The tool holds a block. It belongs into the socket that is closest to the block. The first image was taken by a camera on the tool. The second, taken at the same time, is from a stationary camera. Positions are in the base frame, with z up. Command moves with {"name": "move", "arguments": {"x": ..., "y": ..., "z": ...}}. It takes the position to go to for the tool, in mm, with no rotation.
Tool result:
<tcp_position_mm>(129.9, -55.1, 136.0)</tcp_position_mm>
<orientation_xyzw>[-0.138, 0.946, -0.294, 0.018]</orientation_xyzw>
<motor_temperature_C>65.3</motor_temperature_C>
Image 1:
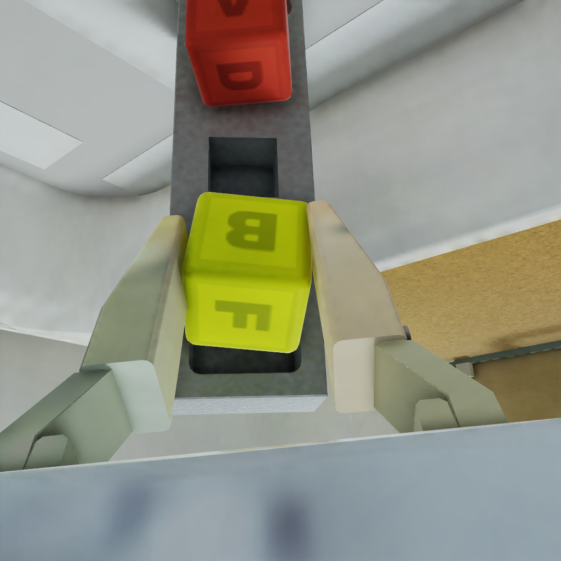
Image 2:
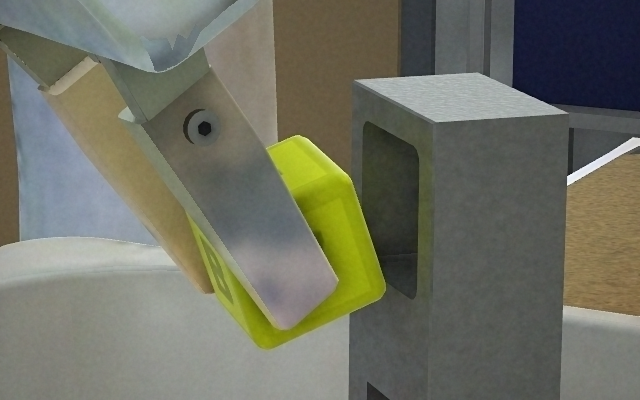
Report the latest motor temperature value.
65.3 C
